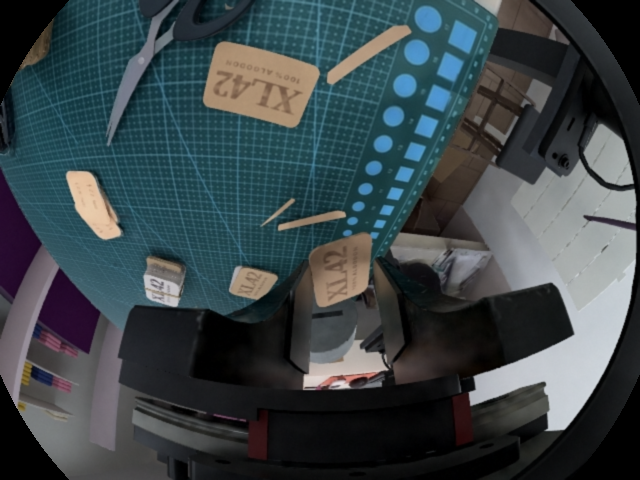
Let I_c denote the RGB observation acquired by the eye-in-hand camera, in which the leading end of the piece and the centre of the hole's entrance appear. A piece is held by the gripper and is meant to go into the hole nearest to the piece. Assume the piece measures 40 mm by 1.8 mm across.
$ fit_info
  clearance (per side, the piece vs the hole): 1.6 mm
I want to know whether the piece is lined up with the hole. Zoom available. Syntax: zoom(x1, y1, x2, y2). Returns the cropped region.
zoom(240, 210, 390, 360)
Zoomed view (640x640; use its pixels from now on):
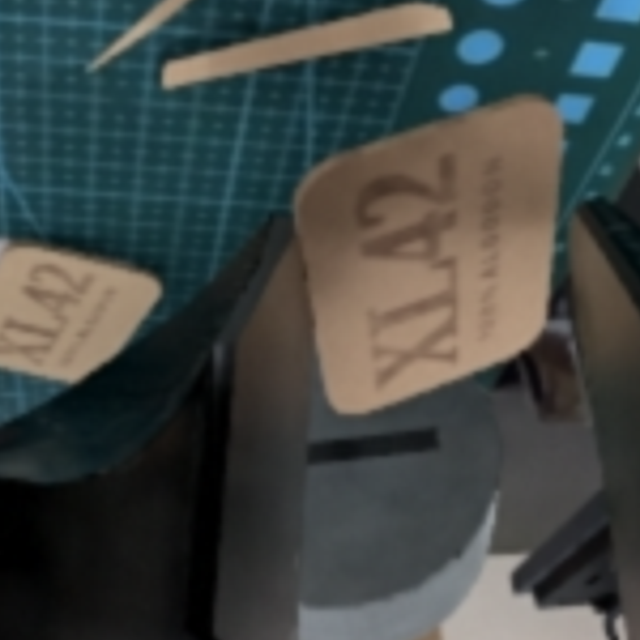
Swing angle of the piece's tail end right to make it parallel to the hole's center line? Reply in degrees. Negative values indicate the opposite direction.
0
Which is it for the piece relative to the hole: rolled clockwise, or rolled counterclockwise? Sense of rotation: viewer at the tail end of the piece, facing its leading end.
counterclockwise
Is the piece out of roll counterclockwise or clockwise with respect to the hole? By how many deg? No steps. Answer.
counterclockwise, 16°
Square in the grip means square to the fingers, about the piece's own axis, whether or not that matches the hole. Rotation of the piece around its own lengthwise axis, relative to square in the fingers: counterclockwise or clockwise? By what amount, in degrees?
counterclockwise, 22°
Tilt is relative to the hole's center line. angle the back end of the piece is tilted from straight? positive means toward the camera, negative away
-7°
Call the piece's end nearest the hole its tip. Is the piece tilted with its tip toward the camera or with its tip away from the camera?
It's tilted 7° with its tip toward the camera.
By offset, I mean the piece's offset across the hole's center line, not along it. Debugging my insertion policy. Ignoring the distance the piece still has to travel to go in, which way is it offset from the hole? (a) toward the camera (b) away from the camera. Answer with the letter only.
a
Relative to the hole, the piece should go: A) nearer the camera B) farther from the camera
B
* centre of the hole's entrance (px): x=335, y=450
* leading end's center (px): x=439, y=380
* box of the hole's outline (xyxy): [230, 427, 442, 472]
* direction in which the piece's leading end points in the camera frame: [0.09, 0.74, 0.66]
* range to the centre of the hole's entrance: 21.2 cm
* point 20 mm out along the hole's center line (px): x=326, y=408
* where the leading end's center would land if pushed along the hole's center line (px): x=438, y=458
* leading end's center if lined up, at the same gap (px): x=319, y=372
